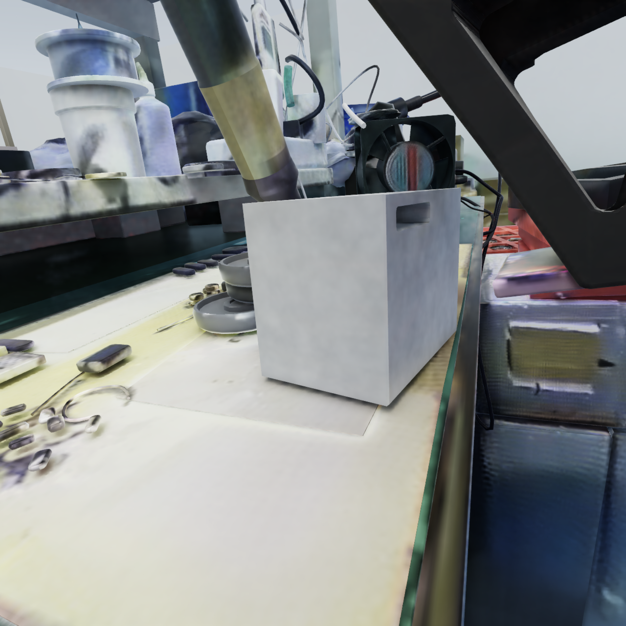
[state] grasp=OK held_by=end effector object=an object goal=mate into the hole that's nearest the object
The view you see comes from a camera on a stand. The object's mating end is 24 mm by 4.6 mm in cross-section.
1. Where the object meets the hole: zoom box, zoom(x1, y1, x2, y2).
zoom(326, 70, 626, 370)
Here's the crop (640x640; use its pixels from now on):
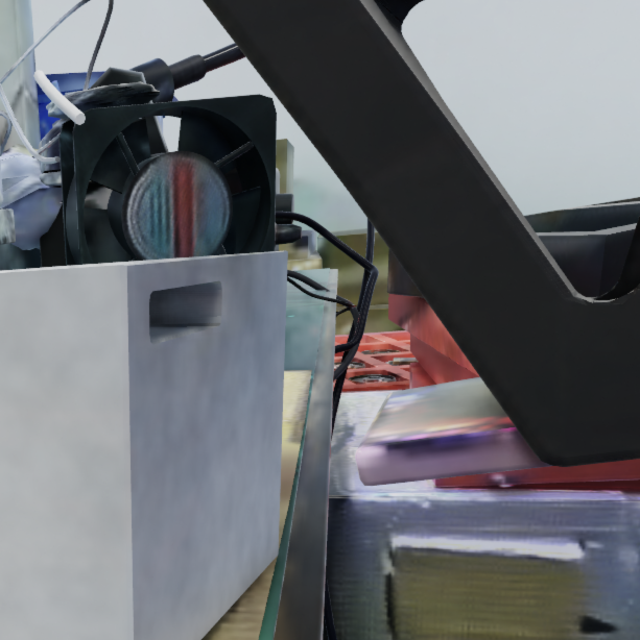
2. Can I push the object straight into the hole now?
Not yet. Tilt the object's back end 12° toward the bottom of the picture and 2° away from the viewer, pivoting on its leading end. Twist it 8° clockwise, as seen from its back end. Shift the object 15 mm toward the top of the picture and 7 mm toward the viewer. Then guide it straight in.
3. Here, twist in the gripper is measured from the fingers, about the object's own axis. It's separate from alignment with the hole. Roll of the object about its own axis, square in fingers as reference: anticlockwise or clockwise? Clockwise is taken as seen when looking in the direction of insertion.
Anticlockwise
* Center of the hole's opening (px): (189,310)
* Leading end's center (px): (373,436)
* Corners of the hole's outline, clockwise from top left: (149,291), (222,280), (221,325), (149,345)
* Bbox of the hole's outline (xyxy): [149, 280, 222, 345]
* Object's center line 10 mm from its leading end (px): (467,423)
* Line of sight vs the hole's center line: 70°
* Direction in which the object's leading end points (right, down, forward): [-0.79, 0.10, 0.60]
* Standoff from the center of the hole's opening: 21 mm
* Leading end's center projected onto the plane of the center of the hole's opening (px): (201,429)
